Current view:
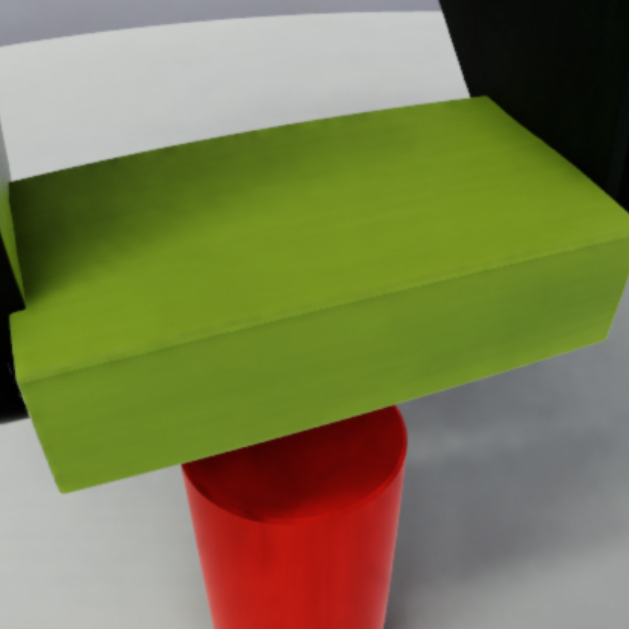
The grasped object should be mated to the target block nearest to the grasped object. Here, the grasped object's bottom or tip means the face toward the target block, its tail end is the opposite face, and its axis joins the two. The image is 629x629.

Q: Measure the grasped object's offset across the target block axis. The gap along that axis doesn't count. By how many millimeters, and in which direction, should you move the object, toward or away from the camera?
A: 1 mm away from the camera
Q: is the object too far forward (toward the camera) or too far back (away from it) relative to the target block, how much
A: too far forward, 1 mm
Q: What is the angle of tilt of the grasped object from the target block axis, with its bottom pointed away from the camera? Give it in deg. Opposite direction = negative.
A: 6
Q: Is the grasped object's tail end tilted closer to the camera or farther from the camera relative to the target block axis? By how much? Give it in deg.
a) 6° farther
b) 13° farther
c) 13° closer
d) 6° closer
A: d
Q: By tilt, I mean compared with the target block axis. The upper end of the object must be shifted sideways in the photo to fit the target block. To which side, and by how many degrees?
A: Left, 2°
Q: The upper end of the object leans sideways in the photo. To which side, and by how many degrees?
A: Right, 2°
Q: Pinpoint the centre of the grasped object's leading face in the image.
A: (311, 315)
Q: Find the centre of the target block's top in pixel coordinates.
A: (292, 431)
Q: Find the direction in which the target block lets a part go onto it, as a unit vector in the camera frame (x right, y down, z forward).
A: [0.08, 0.78, 0.62]
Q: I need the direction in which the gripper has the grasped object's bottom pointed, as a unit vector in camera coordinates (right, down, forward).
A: [0.05, 0.71, 0.70]
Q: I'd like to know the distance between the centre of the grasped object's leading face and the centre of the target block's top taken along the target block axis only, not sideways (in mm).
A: 16
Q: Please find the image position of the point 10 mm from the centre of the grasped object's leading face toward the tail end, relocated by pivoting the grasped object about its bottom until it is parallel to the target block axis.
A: (308, 219)
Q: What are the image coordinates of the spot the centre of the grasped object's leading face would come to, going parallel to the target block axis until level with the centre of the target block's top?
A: (313, 436)
